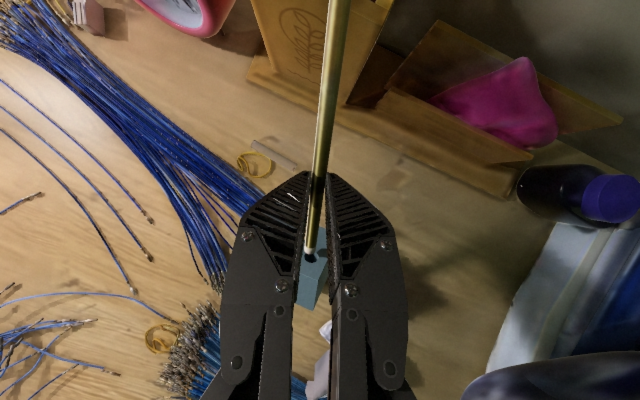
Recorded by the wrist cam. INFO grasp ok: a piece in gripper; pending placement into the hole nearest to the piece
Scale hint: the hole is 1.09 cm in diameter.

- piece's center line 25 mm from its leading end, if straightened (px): x=312, y=227
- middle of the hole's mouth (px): x=311, y=256
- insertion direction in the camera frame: [-0.10, 0.78, 0.62]
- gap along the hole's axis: 5.0 mm
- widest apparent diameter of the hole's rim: 14 px
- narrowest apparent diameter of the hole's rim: 12 px
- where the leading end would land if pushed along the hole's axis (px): x=309, y=254
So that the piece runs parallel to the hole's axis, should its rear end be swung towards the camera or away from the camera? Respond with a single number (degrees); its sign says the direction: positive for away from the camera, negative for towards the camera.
-4
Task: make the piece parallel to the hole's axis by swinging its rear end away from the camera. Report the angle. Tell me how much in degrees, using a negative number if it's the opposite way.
-4
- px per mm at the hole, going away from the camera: 1.1
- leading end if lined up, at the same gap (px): x=311, y=252
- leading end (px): x=309, y=250
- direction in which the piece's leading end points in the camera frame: [-0.11, 0.81, 0.57]
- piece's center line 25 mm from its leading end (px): x=312, y=225
